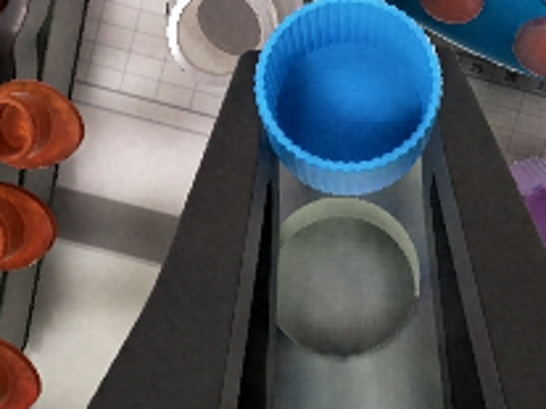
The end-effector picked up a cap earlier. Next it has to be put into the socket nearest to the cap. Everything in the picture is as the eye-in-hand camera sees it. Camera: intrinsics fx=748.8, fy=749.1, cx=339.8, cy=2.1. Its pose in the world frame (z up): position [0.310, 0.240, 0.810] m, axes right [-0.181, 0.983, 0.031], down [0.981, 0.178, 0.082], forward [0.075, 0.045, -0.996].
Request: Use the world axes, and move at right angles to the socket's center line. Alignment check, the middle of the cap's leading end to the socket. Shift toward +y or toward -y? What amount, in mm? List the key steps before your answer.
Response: Move to the right ≈ -1.2 mm, along [-0.19, 0.98, 0.03]
Move further from the camera ≈ -11.0 mm, along [-0.74, -0.12, -0.66]
y: -1.2 × 0.98 + -11.0 × -0.12 = 0.1 mm
Final answer: +y, 0.1 mm

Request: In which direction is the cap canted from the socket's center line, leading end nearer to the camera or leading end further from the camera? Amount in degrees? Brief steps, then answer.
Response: Leading end at (348, 114)
10 mm back along its center line: (348, 90)
If it were straight, that would be at (348, 73)
The difference has a component of 15.3 px nearer to the camera
At about 7.33 px/mm, that's 15.3 / 7.33 = 2.1 mm
Its rear end leans asin(2.1 / 10) = 12° that way, so its leading end points further from the camera
Final answer: Further, 12 deg

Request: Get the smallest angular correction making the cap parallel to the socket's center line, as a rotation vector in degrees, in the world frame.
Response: [2, -12, -1]

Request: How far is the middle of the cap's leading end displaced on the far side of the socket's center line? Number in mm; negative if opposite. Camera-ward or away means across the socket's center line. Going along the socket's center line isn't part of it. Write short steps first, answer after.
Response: Leading end at (348, 114), socket at (340, 272)
Gap along the axis ≈ 29.3 mm
Pushed straight in, it lands at (348, 202)
Its miss has a component of 69.7 px further from the camera
Scale that way ≈ 6.33 px/mm
Offset = 69.7 / 6.33 = 11.0 mm
Final answer: 11.0

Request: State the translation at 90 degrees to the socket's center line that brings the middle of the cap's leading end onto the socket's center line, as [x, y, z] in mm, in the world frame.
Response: [8.4, 0.1, 7.3]

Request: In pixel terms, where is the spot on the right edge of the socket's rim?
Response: (419, 271)

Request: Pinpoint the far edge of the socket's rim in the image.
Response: (340, 196)

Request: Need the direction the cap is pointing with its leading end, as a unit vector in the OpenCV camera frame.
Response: [0.01, 0.42, 0.91]

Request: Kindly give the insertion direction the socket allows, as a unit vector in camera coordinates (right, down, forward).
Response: [0.01, 0.60, 0.80]
